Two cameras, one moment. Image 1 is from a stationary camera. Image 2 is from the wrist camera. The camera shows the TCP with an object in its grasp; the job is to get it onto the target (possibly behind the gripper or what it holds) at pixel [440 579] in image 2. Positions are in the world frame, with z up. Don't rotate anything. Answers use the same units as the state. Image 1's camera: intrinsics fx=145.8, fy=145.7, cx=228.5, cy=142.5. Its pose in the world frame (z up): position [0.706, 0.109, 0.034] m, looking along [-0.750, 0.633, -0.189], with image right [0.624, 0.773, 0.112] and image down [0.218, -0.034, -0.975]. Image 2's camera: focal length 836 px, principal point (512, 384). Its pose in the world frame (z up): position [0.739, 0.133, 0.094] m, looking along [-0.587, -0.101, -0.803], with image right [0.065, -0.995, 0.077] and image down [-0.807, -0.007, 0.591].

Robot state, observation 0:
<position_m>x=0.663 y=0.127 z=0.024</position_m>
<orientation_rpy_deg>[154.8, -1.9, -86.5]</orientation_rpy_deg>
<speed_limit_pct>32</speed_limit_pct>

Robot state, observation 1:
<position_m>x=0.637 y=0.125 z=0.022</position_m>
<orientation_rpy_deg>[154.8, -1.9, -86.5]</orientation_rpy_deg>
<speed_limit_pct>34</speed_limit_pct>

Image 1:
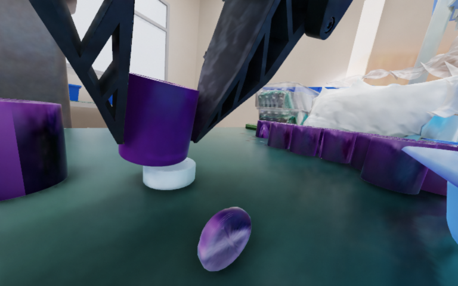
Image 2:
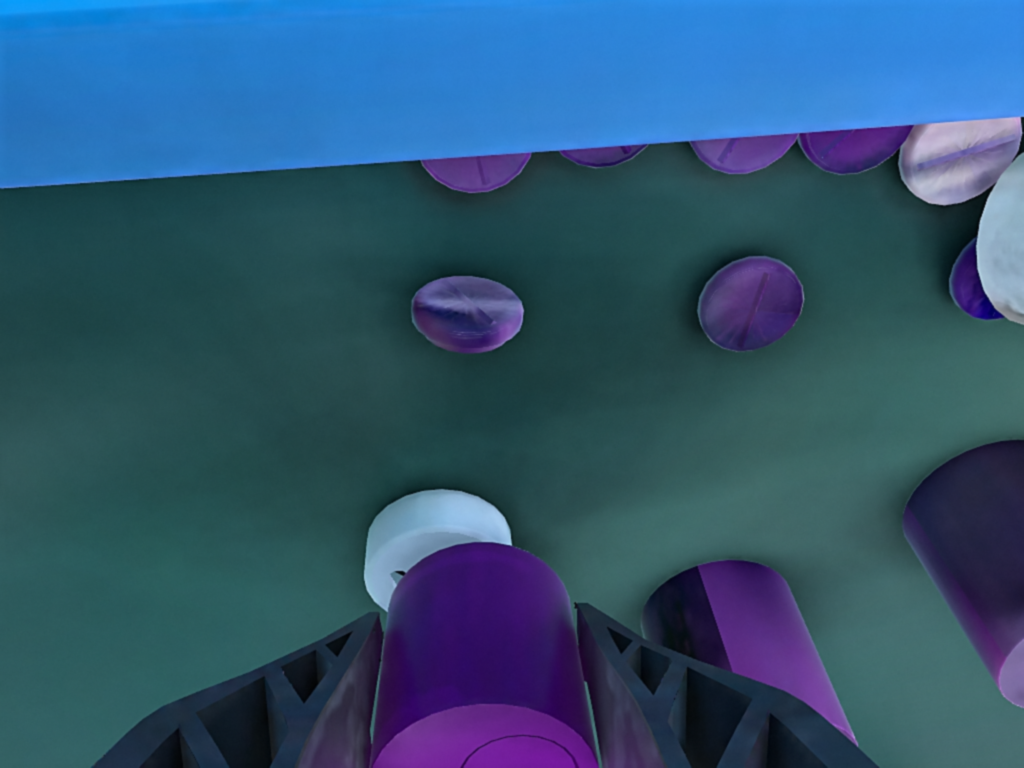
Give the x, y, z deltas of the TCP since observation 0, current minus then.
x=-0.026 y=-0.002 z=-0.002
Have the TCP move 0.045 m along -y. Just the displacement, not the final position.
x=0.000 y=-0.045 z=0.000
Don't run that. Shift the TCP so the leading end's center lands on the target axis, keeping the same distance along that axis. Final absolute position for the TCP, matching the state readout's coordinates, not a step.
x=0.639 y=0.131 z=0.022
